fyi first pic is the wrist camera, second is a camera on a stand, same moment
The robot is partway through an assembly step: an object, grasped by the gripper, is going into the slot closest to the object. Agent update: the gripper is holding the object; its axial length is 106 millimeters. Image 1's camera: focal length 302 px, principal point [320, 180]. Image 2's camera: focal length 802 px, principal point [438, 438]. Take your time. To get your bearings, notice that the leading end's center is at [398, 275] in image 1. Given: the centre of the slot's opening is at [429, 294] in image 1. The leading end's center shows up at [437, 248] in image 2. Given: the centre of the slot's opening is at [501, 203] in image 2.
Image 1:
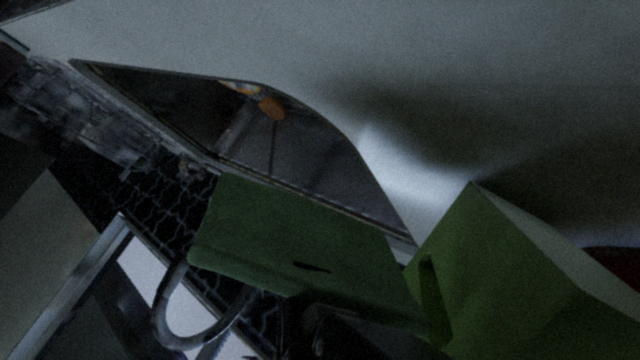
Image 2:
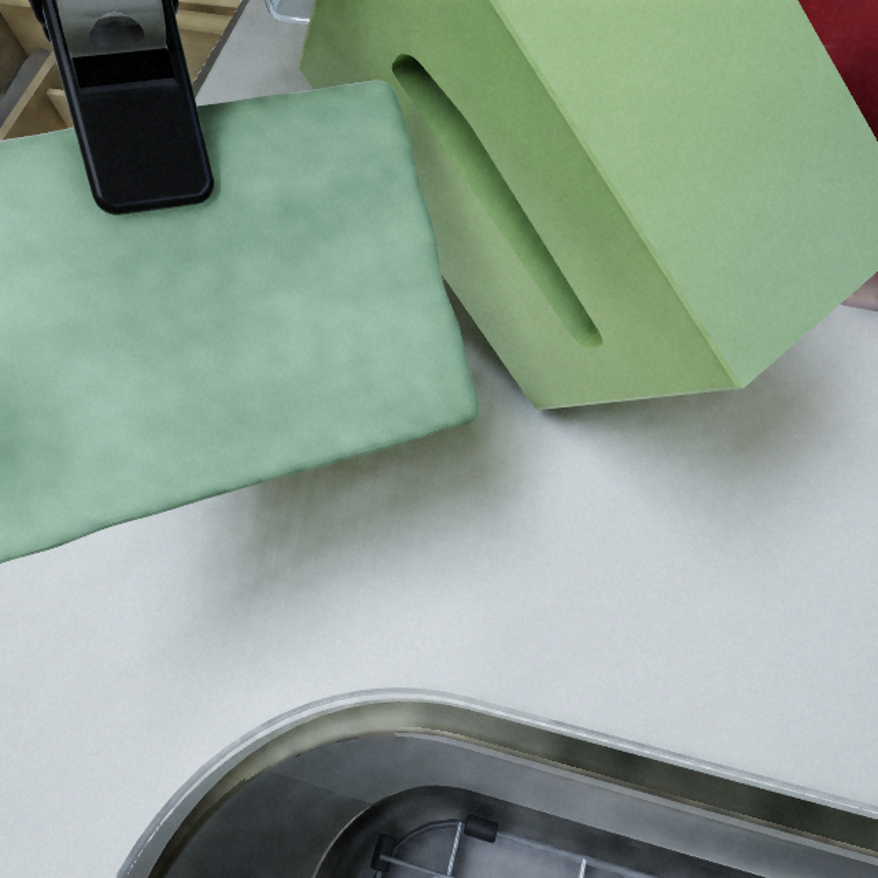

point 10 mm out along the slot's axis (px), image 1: [412, 284]
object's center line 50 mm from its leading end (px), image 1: [315, 247]
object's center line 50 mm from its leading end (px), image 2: [209, 300]
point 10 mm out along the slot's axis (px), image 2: [468, 227]
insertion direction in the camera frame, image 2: [0.76, -0.60, 0.23]
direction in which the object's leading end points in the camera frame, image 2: [0.91, -0.28, 0.30]
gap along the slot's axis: 18.6 mm
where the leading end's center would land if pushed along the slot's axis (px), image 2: [500, 203]
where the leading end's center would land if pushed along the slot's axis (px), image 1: [429, 294]
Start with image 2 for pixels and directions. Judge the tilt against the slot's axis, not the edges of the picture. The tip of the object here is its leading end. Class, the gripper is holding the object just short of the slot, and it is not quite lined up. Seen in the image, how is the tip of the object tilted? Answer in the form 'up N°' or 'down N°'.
down 21°
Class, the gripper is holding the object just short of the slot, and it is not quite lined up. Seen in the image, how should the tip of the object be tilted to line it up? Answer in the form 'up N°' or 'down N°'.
up 21°
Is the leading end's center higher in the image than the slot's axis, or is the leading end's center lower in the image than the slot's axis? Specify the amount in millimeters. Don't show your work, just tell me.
higher, 0.3 mm
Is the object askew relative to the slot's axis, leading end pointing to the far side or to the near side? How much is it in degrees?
far side, 1°
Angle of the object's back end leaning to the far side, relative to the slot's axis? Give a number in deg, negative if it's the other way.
-1
